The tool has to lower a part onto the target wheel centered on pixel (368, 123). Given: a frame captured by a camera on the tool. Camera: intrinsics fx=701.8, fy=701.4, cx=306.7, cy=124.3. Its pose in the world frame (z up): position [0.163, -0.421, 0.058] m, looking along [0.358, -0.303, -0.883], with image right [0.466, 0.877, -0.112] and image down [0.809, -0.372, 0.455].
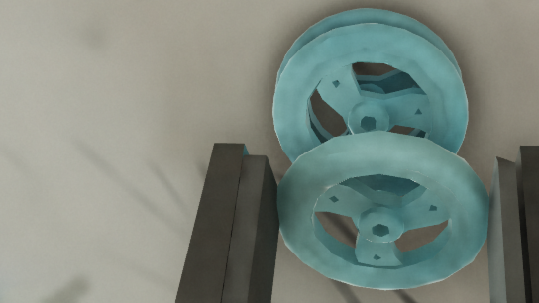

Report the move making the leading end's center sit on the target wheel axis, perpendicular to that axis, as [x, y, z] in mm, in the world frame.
[-7.6, 1.1, 0.0]
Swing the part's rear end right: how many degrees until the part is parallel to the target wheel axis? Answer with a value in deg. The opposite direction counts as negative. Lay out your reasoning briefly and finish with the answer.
Leading end at (381, 204)
10 mm back along its center line: (379, 258)
If it were straight, that would be at (380, 245)
The difference has a component of 0.6 px left
At about 7.54 px/mm, that's 0.6 / 7.54 = 0.1 mm
Its rear end leans asin(0.1 / 10) = 1° that way, so its leading end points right
=> 1
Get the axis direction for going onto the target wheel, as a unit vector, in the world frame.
[0.00, 0.00, -1.00]
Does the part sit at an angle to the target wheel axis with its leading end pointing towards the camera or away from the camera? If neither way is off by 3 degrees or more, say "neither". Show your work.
If it were straight, the part would be seen about 34° from end-on
It's seen about 47° from end-on
Its rear end leans 47 - 34 = 13° away from the camera, so its leading end points towards the camera
=> Towards
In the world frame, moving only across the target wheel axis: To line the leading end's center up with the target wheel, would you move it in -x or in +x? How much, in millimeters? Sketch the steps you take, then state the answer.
Move right ≈ -2.6 mm, along [0.47, 0.88, 0.00]
Move away from the camera ≈ -7.3 mm, along [0.88, -0.47, 0.00]
x: -2.6 × 0.47 + -7.3 × 0.88 = -7.6 mm
=> -x, 7.6 mm
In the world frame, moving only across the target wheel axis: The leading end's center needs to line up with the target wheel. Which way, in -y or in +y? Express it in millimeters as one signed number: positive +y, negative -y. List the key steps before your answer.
Move right ≈ -2.6 mm, along [0.47, 0.88, 0.00]
Move away from the camera ≈ -7.3 mm, along [0.88, -0.47, 0.00]
y: -2.6 × 0.88 + -7.3 × -0.47 = 1.1 mm
=> 1.1
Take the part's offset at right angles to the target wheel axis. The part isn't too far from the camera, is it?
Yes, it is.
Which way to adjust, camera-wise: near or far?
Near.
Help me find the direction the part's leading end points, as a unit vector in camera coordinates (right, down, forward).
[0.12, -0.65, 0.75]
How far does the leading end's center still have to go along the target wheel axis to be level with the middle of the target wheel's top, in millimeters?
11.2 mm
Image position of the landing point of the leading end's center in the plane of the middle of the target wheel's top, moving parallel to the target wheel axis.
(383, 165)
